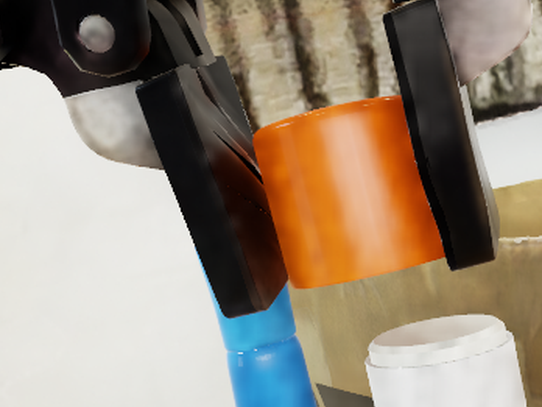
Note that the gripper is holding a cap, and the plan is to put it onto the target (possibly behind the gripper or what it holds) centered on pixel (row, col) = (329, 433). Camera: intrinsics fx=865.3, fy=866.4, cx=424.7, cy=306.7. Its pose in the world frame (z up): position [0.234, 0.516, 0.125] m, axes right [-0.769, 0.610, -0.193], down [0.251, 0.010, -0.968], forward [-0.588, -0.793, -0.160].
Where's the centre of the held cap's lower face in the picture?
(375, 269)
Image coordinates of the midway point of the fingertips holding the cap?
(370, 271)
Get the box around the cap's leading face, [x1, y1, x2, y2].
[291, 249, 458, 289]
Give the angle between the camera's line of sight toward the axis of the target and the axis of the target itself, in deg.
79.3 degrees
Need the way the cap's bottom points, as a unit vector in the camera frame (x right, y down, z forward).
[0.22, 0.97, 0.13]
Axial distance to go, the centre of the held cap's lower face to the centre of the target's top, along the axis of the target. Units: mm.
11.7 mm
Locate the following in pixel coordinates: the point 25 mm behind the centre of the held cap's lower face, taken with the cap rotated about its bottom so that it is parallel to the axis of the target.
(343, 113)
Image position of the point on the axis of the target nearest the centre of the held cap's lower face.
(419, 259)
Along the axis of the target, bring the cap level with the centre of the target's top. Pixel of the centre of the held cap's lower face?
(389, 338)
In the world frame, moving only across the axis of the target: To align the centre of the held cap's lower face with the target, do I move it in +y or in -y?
+y
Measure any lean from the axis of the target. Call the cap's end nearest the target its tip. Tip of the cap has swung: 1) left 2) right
2
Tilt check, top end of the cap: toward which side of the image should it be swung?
Right
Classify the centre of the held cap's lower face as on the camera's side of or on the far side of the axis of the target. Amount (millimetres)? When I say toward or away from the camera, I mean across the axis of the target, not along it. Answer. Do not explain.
Camera's side, 0.8 mm
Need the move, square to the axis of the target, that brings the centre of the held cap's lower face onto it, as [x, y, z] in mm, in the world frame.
[-6.5, 3.7, 0.0]
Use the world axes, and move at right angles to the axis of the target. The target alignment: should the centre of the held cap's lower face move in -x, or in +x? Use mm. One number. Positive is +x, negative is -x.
-6.5
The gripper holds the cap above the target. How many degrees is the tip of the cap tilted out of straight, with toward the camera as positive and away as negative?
+2.0°
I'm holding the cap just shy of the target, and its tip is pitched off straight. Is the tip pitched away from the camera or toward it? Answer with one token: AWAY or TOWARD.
TOWARD
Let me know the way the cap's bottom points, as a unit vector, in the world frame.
[0.00, 0.04, -1.00]
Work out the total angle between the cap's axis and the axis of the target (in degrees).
2.5 degrees
